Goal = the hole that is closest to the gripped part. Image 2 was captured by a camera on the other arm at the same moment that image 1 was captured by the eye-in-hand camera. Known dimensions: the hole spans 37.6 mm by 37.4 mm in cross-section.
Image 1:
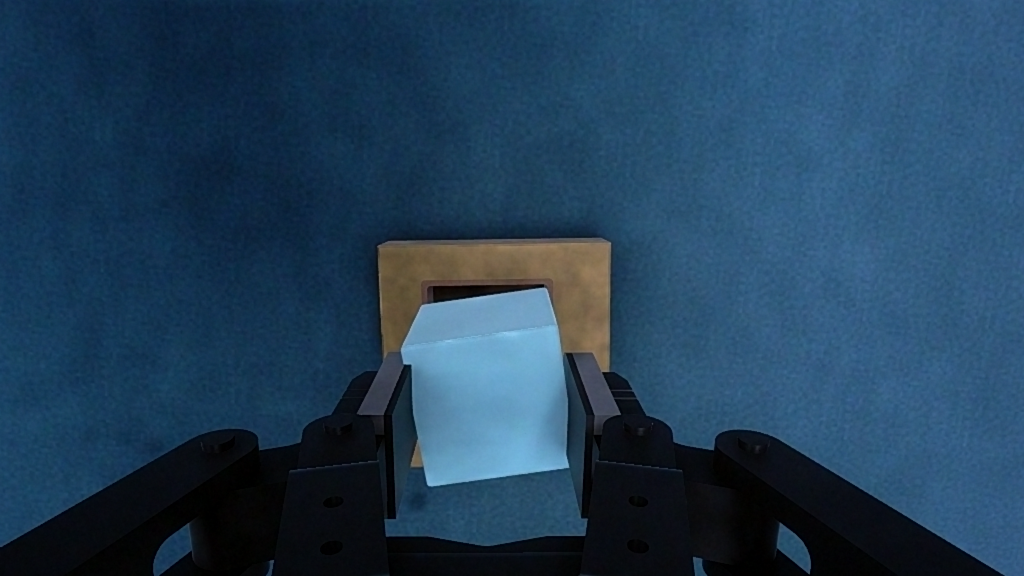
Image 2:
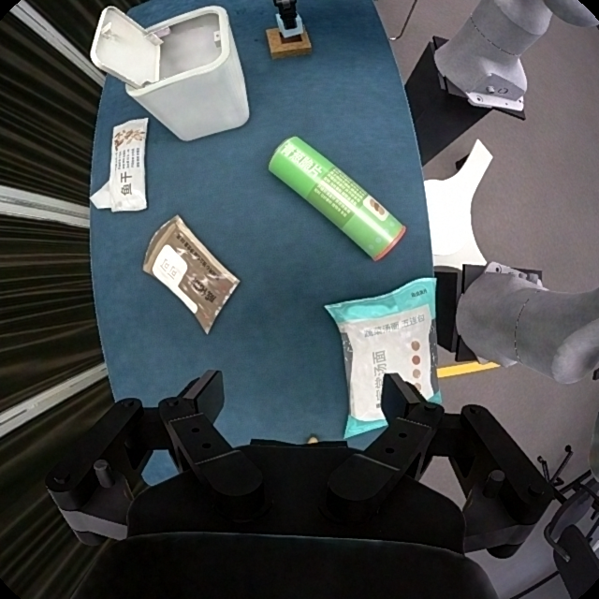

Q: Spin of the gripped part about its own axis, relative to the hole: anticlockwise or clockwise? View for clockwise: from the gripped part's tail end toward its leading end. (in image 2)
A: Anticlockwise

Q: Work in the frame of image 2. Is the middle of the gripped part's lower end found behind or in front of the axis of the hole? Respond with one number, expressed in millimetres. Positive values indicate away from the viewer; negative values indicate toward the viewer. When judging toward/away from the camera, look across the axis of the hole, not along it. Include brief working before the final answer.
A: Image 2: leading end at [291, 30], hole at [290, 36]
Image 1: leading end at [492, 354], hole at [488, 343]
Let g be the gap along the axis, d the offset away from image 2's camera, and s the offset to the right in image 2
s ≈ 1.7 mm
In image 2 it looks 13.2 mm out along the axis: 0.73 g + 0.68 d = 13.2
In image 1 it looks 1.6 mm across the axis (right is positive): -1.0 d + 0.02 s = 1.6
Solving: g = 19.5 mm, d = -1.6 mm
So: -1.6

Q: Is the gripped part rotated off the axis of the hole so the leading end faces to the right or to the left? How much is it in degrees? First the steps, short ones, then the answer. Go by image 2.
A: Leading end at [291, 30]
10 mm back along its center line: [290, 26]
If it were straight, that would be at [290, 26]
The difference has a component of 0.5 px to the left
At about 0.57 px/mm, that's 0.5 / 0.57 = 0.9 mm
Its tail end leans asin(0.9 / 10) = 5° that way, so its leading end points to the right
So: Right, 5°

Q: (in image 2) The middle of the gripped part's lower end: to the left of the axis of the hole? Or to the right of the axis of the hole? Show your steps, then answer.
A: Leading end at [291, 30], hole at [290, 36]
Gap along the axis ≈ 19.5 mm
Pushed straight in, it lands at [291, 36]
Its miss has a component of 0.9 px to the right
Scale that way ≈ 0.54 px/mm
Offset = 0.9 / 0.54 = 1.7 mm
So: Right
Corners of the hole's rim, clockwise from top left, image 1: [426, 286], [547, 284], [547, 398], [431, 401]
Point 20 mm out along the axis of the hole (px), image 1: [486, 360]
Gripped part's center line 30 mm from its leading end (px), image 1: [491, 397]
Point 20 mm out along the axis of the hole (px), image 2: [290, 29]
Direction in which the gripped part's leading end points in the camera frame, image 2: [0.10, -0.12, 0.99]
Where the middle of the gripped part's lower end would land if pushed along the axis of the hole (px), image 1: [493, 338]

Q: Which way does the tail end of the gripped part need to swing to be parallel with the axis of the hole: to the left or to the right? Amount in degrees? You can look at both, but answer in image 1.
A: 0°
